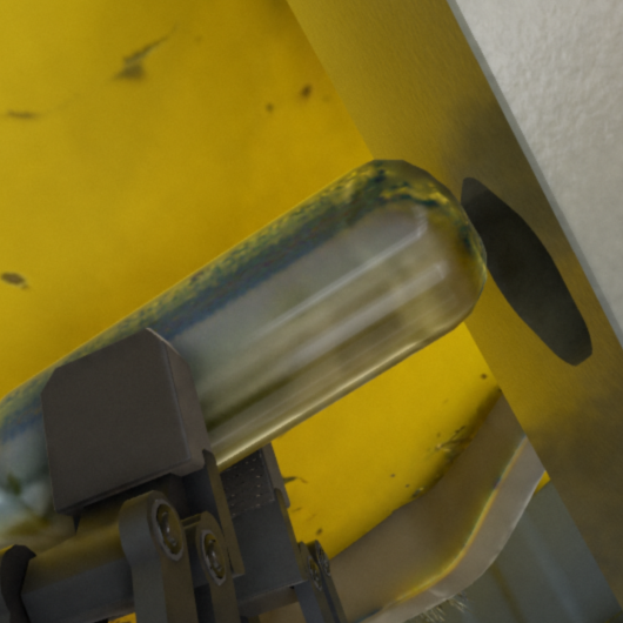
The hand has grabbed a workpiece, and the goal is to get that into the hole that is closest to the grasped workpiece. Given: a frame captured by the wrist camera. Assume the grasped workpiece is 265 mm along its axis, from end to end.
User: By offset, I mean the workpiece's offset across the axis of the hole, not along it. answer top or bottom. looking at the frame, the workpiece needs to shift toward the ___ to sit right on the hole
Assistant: bottom

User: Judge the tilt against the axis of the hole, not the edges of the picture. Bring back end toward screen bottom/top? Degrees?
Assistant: Toward screen top, 2°

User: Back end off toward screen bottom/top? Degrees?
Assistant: Toward screen bottom, 2°

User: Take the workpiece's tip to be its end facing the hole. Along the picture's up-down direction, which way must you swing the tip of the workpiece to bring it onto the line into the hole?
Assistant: Downward

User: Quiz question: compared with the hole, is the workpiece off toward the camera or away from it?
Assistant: Away from it
